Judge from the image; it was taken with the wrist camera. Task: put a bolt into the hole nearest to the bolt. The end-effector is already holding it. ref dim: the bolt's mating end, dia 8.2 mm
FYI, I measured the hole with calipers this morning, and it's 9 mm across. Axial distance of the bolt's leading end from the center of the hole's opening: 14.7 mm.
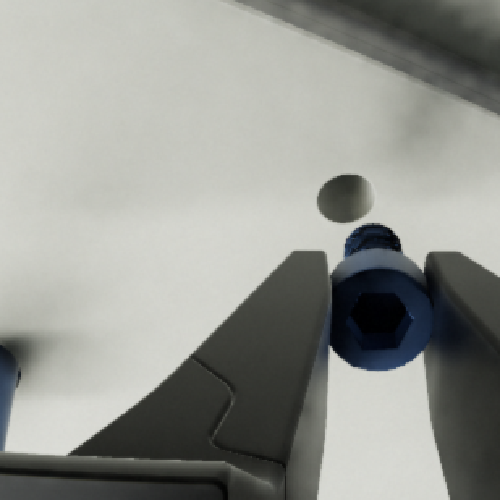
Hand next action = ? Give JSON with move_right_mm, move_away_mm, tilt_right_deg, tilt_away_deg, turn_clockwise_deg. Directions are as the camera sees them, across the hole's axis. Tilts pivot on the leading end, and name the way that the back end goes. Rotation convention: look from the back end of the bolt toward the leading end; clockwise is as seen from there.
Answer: {"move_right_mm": -1.8, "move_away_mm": 0.8, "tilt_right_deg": 3, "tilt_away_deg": 22, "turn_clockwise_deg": 0}
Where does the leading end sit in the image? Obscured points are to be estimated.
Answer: (372, 249)
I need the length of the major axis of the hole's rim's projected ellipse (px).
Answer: 58
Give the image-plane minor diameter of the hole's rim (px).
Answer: 47
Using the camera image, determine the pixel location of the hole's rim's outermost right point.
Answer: (374, 191)
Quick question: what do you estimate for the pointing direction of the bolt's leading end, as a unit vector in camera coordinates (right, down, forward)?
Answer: [0.07, -0.22, 0.97]
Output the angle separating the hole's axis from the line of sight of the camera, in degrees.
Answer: 35
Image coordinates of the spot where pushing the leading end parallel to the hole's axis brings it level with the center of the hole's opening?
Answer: (356, 192)
